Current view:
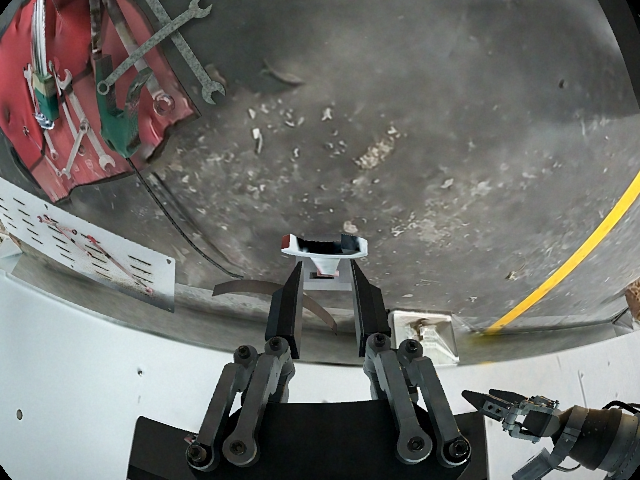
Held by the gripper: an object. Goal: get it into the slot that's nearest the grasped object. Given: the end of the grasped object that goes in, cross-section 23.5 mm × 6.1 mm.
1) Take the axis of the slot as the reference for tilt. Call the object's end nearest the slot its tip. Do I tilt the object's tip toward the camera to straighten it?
Yes.
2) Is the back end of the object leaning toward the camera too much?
Yes
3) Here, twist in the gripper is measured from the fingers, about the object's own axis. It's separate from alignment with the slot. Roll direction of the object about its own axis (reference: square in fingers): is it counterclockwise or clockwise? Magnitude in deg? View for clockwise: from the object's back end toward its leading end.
clockwise, 4.9°
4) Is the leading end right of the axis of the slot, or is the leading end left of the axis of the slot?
right
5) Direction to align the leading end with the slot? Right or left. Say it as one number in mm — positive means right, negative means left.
-7.3
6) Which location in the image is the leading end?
(328, 273)
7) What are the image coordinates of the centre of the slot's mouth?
(321, 275)
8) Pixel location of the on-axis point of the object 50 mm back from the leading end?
(327, 271)
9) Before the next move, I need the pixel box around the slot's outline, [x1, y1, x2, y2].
[311, 272, 332, 278]
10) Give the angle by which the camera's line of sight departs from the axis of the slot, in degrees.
15.5°
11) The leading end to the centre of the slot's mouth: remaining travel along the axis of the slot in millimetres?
Unclear from this far: probably 0 to 30 mm. A closer look would help.
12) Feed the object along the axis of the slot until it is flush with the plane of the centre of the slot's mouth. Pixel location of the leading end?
(328, 274)
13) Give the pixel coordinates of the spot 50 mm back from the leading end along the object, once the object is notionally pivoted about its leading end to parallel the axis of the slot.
(325, 259)
